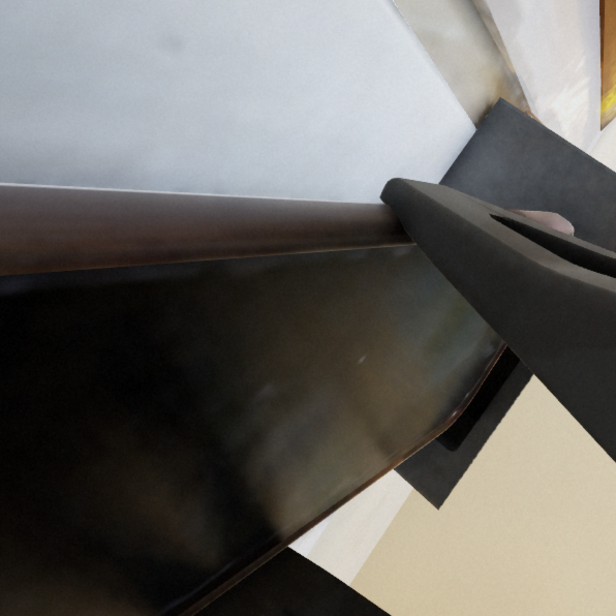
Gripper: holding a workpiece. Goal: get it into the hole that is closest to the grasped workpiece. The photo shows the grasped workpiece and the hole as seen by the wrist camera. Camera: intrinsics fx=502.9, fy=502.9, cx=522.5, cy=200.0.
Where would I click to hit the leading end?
(508, 319)
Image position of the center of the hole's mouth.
(511, 342)
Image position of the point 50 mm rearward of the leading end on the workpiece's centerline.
(410, 362)
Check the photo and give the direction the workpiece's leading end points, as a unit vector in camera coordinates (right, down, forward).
[0.38, 0.04, 0.92]
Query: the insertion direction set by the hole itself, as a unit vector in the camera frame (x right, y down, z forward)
[0.16, 0.15, 0.98]
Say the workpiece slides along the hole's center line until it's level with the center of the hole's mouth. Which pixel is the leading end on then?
(512, 317)
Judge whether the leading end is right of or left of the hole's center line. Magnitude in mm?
0 mm
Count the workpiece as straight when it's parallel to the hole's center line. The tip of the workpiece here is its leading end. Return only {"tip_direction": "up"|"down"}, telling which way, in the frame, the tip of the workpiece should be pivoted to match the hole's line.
{"tip_direction": "down"}
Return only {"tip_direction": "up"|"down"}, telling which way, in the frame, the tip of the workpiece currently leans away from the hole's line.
{"tip_direction": "up"}
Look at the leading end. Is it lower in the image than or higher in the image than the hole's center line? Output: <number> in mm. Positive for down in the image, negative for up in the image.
-7
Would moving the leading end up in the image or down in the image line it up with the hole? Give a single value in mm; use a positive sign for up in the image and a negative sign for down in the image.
-7
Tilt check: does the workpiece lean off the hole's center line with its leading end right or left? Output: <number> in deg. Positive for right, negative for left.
13
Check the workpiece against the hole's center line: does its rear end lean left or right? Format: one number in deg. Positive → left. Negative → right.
13
